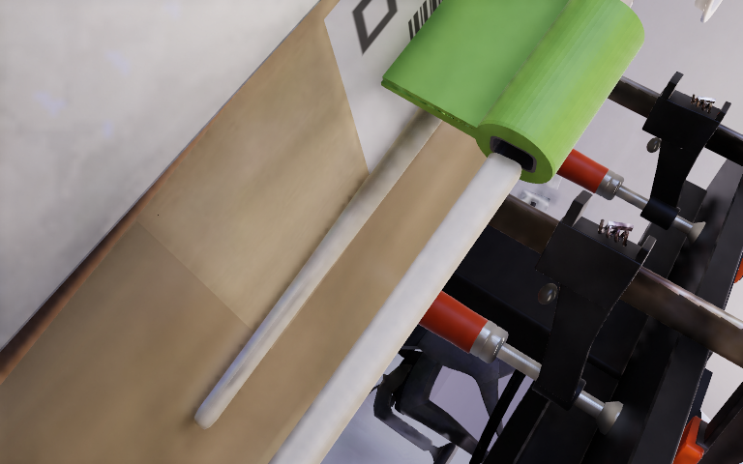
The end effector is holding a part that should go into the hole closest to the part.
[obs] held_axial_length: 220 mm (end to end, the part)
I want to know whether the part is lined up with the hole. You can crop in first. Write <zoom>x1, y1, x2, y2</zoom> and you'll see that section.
<zoom>390, 100, 570, 280</zoom>
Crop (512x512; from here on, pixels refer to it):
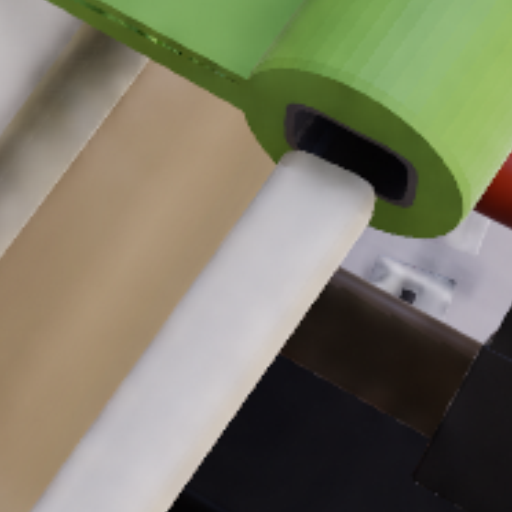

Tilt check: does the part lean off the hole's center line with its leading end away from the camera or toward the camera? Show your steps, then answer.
If it were straight, the part would be seen about 65° from end-on
It's seen about 53° from end-on
Its tail end leans 65 - 53 = 12° toward the camera, so its leading end points away from the camera
=> away

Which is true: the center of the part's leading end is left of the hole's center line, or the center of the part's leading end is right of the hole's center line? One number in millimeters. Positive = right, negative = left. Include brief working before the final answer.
Leading end at [330, 182], hole at [349, 155]
Gap along the axis ≈ 1.9 mm
Pushed straight in, it lands at [348, 156]
Its miss has a component of 0.1 px left
Scale that way ≈ 18.86 px/mm
Offset = 0.1 / 18.86 = 0.0 mm
=> 0.0

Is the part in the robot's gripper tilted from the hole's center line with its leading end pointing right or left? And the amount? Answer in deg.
0°
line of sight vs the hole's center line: 64°
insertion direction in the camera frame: [0.58, -0.77, 0.26]
